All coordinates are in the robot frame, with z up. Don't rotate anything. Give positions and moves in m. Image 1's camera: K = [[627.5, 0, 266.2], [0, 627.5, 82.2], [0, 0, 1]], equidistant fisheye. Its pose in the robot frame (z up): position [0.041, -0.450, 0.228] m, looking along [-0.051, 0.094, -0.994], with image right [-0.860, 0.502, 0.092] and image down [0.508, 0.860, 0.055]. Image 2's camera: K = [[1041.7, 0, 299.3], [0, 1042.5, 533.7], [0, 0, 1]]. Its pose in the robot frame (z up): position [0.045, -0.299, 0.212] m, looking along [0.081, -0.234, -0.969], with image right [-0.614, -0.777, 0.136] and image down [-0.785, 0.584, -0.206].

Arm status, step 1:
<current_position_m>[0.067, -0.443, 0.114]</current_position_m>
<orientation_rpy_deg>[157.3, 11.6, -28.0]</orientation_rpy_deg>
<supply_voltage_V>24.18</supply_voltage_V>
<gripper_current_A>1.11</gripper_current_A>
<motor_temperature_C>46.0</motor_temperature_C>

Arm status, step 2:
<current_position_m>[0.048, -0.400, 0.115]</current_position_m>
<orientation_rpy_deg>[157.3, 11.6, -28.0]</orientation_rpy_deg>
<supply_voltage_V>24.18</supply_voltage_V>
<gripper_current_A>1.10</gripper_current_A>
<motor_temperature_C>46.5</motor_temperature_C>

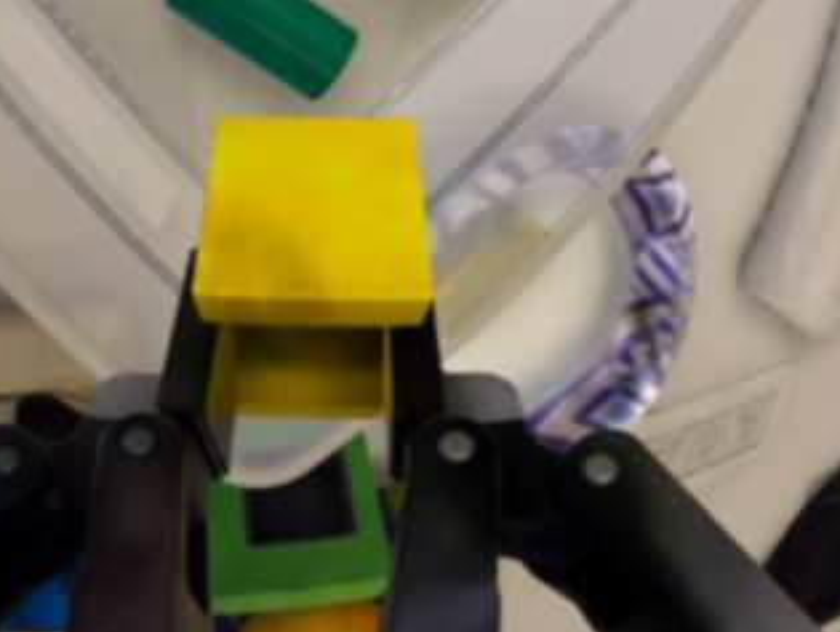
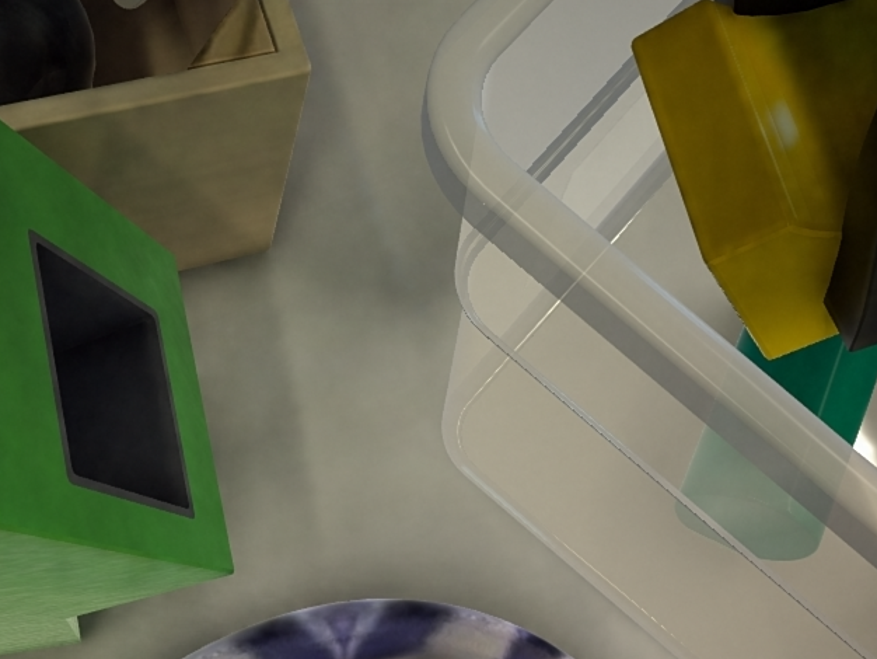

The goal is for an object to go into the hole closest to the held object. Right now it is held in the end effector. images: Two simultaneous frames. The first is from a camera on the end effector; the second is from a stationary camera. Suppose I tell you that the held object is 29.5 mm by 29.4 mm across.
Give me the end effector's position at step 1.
[0.067, -0.443, 0.114]

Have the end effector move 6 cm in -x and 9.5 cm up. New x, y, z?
[-0.012, -0.400, 0.210]

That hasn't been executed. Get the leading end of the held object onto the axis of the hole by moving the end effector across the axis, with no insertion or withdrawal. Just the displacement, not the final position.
[0.002, 0.001, 0.004]
